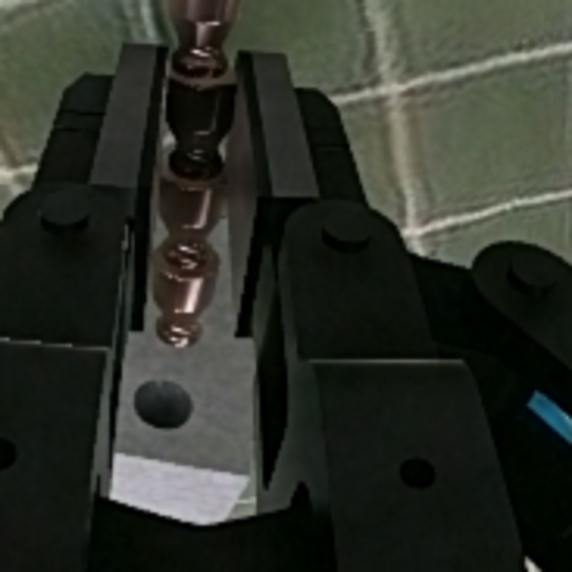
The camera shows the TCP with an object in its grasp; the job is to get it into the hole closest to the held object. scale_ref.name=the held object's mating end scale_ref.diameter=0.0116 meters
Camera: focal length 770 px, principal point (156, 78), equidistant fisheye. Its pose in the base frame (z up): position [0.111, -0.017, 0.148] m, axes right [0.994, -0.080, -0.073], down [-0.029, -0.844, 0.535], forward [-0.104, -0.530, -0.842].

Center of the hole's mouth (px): (163, 404)
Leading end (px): (178, 333)
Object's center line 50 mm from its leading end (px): (202, 56)
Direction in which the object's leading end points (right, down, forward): [-0.06, 0.94, 0.33]
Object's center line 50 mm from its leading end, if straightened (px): (251, 99)
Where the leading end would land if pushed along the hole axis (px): (150, 417)
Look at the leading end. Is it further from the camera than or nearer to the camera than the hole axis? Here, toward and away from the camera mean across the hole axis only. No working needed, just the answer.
Nearer
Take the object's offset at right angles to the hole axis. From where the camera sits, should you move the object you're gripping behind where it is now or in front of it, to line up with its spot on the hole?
Behind
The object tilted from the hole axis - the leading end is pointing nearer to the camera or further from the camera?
Nearer
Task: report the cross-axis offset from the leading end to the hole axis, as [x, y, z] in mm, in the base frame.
[2.1, -0.6, -3.8]
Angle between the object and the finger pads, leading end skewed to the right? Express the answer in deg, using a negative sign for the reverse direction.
0.0
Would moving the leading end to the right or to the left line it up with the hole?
Right
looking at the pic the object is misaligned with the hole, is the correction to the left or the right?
to the right
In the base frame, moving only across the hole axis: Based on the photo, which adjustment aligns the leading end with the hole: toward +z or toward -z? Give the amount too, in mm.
-z, 3.8 mm
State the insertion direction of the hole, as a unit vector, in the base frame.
[-0.25, -0.97, 0.00]
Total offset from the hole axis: 4.4 mm
